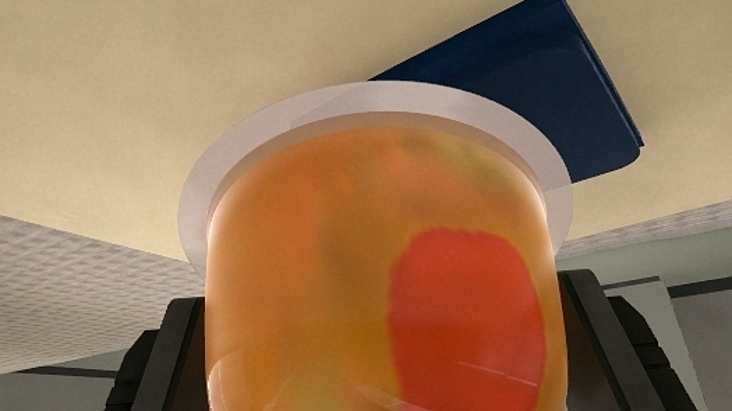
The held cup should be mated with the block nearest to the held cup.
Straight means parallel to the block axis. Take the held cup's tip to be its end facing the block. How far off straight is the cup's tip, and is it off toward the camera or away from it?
18°, away from the camera
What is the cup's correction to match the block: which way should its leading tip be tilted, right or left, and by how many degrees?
Right, 3 degrees
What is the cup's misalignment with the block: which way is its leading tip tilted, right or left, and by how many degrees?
Left, 3 degrees
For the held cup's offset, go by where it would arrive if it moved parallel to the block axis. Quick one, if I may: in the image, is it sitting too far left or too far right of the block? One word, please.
left
